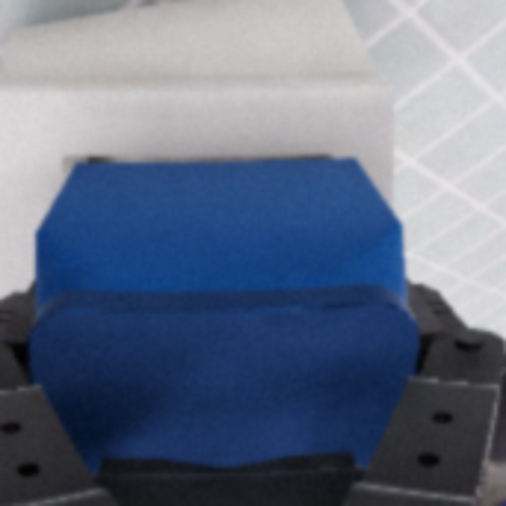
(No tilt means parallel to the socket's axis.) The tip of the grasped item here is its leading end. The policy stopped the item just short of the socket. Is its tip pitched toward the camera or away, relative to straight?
Its tip is pitched toward the camera.

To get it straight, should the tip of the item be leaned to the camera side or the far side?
Lean it 4° to the far side.

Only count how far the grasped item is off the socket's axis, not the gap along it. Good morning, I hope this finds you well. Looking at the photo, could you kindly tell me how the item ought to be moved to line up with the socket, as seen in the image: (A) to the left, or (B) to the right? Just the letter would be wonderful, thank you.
A

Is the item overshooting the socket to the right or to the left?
right

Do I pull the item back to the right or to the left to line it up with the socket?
left

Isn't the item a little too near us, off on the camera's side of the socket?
Yes

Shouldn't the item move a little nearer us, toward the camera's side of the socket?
No

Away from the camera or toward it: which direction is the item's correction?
Away from the camera.

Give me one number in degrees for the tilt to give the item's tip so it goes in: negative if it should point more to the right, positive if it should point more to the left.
-6°

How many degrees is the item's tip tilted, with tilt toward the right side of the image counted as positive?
-6°
